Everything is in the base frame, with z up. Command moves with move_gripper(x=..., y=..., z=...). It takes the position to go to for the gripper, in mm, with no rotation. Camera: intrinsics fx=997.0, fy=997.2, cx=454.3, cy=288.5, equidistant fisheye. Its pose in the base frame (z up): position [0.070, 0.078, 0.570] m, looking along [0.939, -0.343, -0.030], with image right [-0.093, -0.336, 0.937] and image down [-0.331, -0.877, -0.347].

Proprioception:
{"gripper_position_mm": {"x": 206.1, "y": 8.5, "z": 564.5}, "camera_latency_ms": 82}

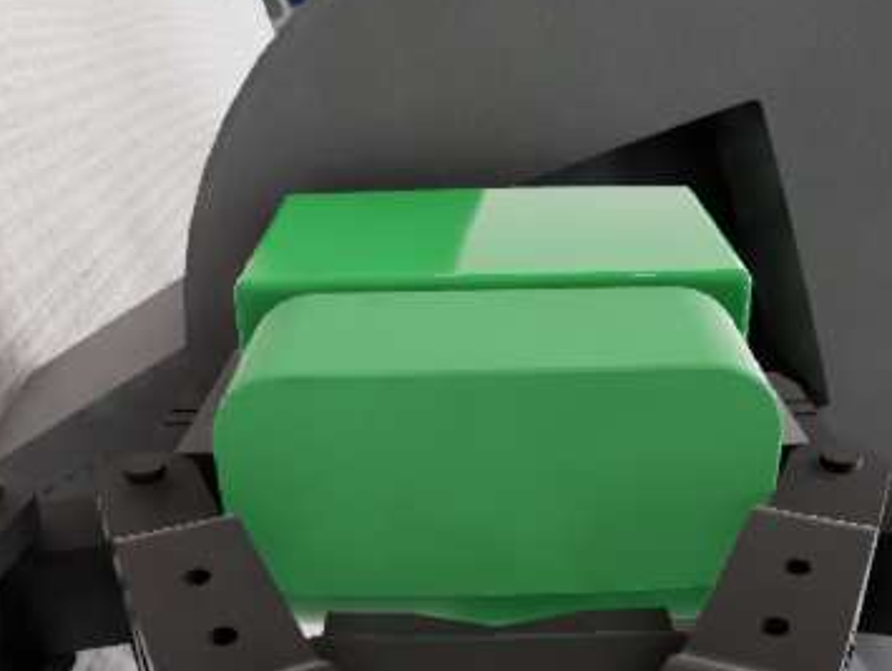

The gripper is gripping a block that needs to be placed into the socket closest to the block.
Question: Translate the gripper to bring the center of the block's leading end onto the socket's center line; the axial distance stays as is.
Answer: move_gripper(x=206.1, y=0.9, z=592.9)
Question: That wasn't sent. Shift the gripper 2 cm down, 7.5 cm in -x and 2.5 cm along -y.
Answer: move_gripper(x=131.1, y=-16.5, z=544.5)
